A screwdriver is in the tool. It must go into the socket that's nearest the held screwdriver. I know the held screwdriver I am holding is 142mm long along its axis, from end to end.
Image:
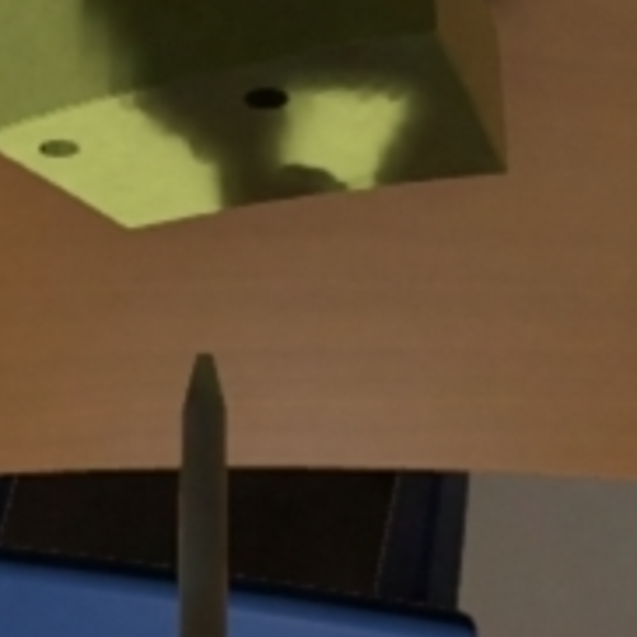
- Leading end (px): x=204, y=356
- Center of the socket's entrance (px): x=266, y=99
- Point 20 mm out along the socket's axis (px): x=265, y=246
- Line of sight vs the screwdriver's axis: 61 deg
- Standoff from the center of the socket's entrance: 33 mm
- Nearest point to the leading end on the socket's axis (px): x=264, y=356
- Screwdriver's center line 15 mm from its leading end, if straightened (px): x=202, y=487
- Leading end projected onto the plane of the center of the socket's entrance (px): x=209, y=99

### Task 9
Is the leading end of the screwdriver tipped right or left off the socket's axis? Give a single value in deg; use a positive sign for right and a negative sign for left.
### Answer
-1

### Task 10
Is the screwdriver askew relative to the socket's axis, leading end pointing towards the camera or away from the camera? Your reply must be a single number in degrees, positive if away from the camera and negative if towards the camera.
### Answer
14

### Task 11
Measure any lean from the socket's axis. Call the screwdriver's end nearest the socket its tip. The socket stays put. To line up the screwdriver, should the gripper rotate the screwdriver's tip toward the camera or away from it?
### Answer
Rotate the tip 14° toward the camera.
